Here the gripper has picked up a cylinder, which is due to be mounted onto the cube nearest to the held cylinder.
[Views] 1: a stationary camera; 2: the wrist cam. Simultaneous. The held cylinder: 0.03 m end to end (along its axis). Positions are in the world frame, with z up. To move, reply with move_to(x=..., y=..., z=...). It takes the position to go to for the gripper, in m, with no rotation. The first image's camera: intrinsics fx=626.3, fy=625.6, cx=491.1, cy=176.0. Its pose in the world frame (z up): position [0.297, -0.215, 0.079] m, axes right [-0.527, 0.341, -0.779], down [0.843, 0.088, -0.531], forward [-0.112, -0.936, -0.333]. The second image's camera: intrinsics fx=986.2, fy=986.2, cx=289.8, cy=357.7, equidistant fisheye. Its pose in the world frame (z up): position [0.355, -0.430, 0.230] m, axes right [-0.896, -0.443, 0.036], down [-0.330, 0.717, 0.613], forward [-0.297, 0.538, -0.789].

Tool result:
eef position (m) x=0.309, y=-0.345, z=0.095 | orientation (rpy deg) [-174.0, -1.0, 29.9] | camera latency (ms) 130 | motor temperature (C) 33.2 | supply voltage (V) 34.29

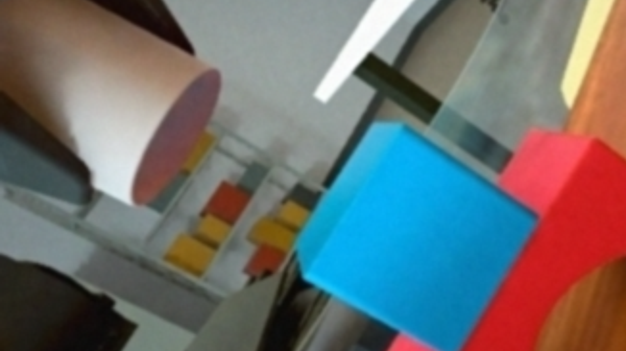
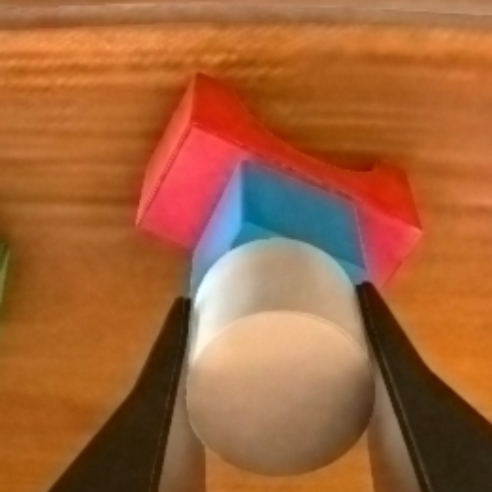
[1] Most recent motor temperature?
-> 33.2 C

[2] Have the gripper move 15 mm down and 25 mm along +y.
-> move_to(x=0.309, y=-0.320, z=0.080)

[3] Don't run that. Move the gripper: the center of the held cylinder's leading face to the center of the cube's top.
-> move_to(x=0.301, y=-0.331, z=0.067)
